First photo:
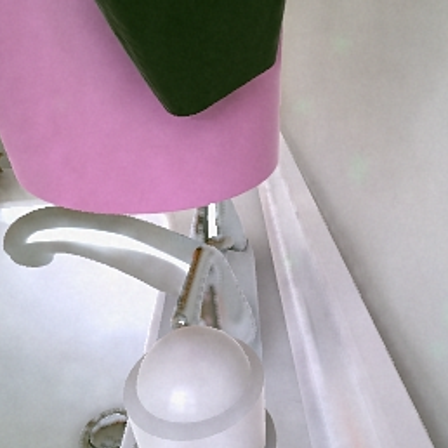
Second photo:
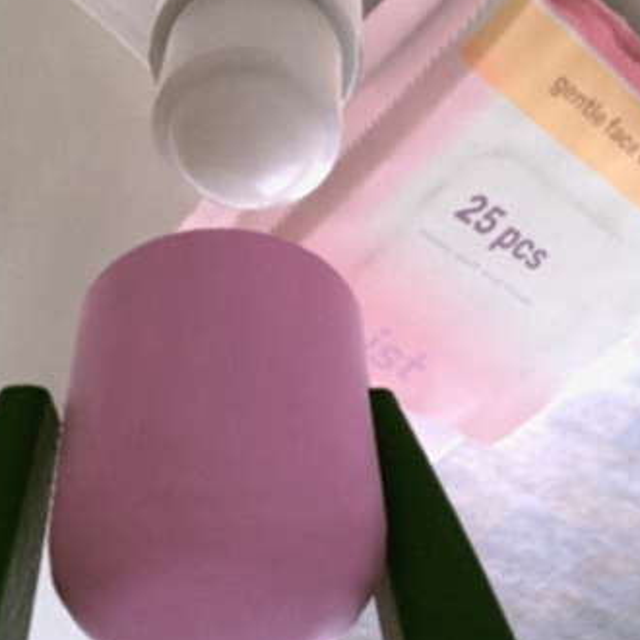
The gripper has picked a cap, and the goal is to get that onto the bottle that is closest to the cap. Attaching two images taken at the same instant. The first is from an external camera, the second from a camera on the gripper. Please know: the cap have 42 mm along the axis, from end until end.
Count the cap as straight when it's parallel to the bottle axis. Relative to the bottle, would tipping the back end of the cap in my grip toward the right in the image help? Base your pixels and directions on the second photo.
No
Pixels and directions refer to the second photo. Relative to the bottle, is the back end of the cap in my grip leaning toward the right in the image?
Yes
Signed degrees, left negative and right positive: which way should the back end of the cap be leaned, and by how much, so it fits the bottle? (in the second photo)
-4°
